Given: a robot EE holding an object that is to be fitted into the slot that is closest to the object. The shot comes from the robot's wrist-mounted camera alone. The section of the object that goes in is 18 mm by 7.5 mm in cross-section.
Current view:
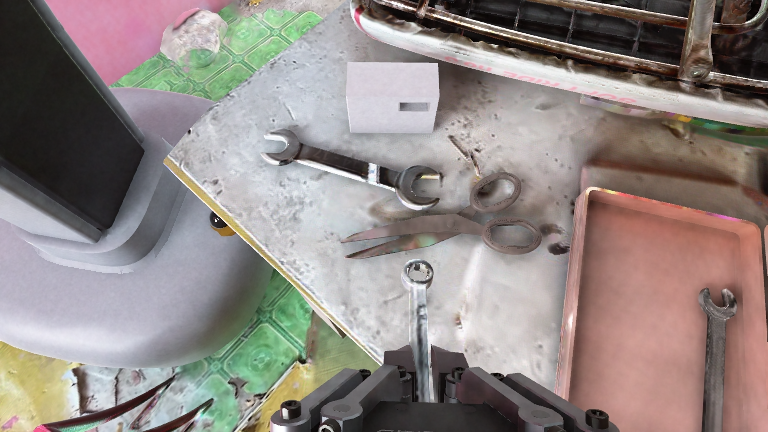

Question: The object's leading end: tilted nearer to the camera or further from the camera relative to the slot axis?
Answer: Further
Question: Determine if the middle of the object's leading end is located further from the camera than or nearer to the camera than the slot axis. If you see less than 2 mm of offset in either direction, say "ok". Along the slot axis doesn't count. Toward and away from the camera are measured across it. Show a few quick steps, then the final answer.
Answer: Leading end at (417, 262), slot at (414, 107)
Gap along the axis ≈ 118.1 mm
Pushed straight in, it lands at (413, 95)
Its miss has a component of 11.9 px nearer to the camera
Scale that way ≈ 0.89 px/mm
Offset = 11.9 / 0.89 = 13.4 mm
Answer: Nearer
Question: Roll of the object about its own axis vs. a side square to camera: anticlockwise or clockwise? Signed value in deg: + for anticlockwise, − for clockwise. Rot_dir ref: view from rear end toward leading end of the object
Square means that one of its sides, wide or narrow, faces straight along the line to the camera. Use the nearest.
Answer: -4
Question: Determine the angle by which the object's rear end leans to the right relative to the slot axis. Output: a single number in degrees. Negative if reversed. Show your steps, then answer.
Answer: Leading end at (417, 262)
50 mm back along its center line: (420, 344)
If it were straight, that would be at (418, 352)
The difference has a component of 1.7 px to the right
At about 1.92 px/mm, that's 1.7 / 1.92 = 0.9 mm
Its rear end leans asin(0.9 / 50) = 1° that way, so its leading end points to the left
Answer: 1
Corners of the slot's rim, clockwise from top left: (399, 102), (429, 102), (427, 111), (399, 111)
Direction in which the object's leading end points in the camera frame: [0.01, -0.76, 0.65]
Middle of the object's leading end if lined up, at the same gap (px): (417, 268)
